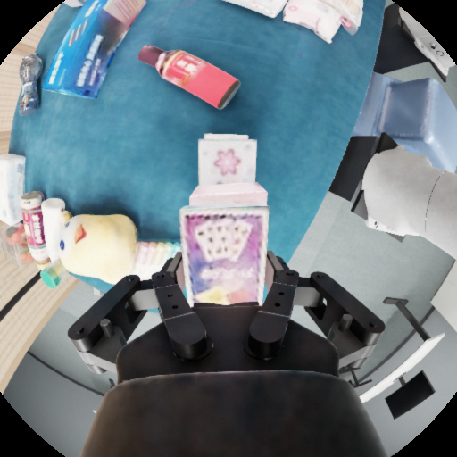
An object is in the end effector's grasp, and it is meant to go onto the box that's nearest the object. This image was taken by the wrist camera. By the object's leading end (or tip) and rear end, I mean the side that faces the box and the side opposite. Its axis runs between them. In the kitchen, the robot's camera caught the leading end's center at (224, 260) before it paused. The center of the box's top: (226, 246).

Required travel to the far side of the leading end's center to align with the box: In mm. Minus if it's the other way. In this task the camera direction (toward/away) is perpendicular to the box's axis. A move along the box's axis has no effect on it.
-3.0
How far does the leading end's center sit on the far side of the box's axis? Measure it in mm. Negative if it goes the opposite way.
3.0
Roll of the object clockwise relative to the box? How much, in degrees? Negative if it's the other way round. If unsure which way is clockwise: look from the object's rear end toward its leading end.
-0.2
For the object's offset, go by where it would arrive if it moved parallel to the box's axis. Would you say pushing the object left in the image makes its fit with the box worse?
Yes
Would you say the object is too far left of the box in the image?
Yes
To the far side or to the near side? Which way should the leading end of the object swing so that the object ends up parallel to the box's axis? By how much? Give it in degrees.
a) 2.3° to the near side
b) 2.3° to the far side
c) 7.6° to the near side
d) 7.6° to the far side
c
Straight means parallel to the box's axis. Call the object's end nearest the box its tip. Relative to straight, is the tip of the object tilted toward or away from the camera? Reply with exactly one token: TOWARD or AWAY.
AWAY
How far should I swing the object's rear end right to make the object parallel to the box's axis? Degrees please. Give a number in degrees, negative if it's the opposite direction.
-0.3
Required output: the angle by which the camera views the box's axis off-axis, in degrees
28.3
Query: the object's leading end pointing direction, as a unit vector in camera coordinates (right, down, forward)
[-0.03, -0.26, 0.96]
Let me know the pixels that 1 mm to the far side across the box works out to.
1.0
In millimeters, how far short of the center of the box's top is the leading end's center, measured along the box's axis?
17.6 mm
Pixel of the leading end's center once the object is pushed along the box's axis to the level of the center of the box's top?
(224, 249)
